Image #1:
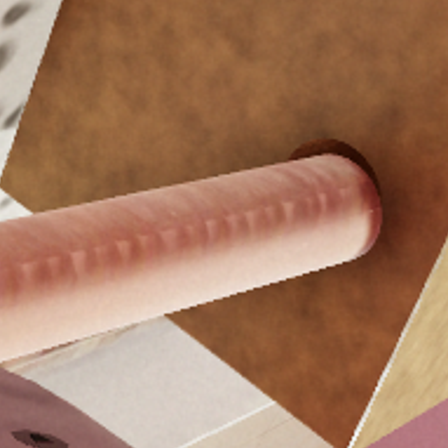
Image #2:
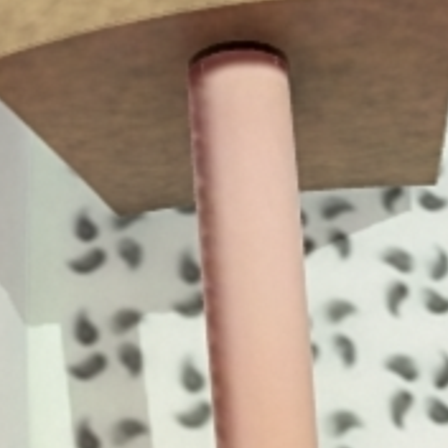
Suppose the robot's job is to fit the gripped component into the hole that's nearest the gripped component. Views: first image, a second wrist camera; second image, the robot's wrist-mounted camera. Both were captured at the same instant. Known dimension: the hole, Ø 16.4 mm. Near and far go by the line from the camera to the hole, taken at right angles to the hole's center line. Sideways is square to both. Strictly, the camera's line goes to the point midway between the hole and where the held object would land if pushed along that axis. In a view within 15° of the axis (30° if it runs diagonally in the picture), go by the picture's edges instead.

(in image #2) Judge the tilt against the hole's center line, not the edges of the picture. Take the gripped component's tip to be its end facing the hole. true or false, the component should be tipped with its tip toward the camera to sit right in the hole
false
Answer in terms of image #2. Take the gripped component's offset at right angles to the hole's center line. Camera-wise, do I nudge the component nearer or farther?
farther
